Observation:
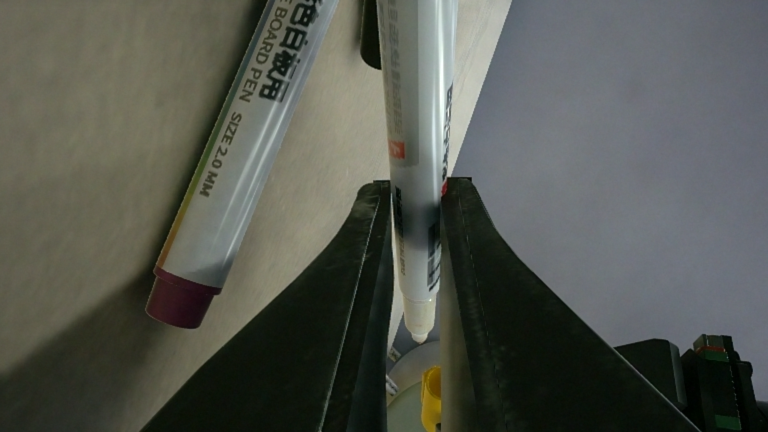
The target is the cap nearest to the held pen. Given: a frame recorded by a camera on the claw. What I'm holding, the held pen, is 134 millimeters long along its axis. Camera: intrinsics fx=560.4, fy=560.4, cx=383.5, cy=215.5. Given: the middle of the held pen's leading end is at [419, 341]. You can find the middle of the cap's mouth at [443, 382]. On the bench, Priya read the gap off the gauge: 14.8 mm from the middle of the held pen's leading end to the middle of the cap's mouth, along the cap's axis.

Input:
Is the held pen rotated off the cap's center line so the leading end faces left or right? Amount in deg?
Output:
right, 1°

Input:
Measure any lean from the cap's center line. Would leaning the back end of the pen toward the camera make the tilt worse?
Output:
No

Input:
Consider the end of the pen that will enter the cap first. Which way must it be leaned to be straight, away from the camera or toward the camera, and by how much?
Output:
Away from the camera, 2°

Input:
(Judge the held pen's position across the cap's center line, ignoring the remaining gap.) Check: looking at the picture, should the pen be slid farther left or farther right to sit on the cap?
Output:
Farther right

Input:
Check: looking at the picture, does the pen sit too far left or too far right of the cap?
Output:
Too far left

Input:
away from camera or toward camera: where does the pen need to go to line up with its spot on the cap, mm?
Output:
toward camera, 6.2 mm

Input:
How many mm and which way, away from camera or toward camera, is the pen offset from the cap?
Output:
6.2 mm away from the camera.

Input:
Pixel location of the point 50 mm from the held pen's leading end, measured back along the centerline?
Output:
[418, 245]

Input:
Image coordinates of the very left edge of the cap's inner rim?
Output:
[428, 380]

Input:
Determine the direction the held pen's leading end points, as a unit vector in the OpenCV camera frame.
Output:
[0.05, 0.60, 0.80]

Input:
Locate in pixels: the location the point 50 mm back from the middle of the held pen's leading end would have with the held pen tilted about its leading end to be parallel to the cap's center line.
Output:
[421, 253]

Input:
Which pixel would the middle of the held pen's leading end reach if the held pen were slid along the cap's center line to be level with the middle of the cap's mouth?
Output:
[419, 359]

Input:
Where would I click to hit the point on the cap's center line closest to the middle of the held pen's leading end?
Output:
[446, 365]

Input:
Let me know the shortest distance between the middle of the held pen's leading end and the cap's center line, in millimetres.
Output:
10.1 mm
